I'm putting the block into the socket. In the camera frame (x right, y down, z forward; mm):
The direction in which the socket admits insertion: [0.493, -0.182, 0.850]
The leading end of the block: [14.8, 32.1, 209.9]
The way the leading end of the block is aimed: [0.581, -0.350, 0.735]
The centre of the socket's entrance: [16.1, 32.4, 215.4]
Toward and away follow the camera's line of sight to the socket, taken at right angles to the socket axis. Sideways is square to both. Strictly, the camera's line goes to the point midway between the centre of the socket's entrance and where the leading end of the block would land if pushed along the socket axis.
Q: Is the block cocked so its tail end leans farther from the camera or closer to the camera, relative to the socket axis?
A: Farther

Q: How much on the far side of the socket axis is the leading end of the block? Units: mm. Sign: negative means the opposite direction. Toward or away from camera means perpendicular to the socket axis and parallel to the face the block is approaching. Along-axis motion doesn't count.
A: -2.0

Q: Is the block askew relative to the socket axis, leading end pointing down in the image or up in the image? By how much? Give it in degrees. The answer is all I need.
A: Up, 3.7°

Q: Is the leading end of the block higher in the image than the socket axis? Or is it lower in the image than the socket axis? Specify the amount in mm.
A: Higher, 0.1 mm
